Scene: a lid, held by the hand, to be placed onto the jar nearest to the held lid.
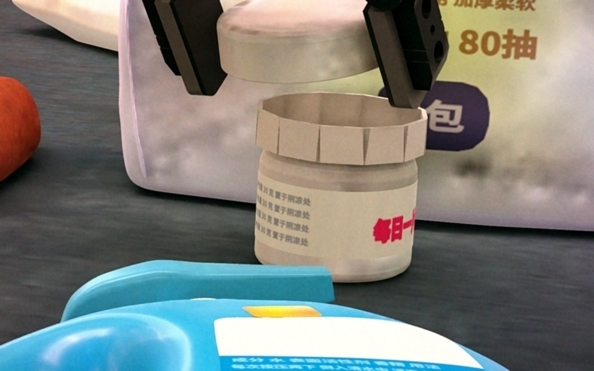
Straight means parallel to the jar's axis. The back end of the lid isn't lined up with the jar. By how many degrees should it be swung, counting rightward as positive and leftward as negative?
+9°

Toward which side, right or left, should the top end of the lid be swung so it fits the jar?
right

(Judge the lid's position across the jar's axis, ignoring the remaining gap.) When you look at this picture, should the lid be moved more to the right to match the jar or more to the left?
right

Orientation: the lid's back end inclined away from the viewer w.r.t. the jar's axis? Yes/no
No

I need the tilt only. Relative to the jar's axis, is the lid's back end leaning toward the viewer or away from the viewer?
Toward

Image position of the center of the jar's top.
(342, 109)

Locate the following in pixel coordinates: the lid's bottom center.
(310, 56)

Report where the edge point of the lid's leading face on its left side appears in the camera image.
(221, 64)

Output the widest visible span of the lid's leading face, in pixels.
180 px

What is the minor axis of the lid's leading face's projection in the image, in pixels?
51 px

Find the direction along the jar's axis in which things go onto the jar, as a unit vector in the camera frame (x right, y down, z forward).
[-0.06, 0.97, 0.24]

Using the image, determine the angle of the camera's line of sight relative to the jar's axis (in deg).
78°

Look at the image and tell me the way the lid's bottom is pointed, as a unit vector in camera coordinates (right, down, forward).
[0.10, 0.94, 0.34]

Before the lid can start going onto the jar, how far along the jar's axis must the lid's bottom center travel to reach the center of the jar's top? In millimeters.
15 mm

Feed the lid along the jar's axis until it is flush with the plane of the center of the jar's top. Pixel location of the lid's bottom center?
(307, 106)

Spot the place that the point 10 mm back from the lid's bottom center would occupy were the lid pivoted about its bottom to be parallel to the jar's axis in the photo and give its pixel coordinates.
(312, 22)
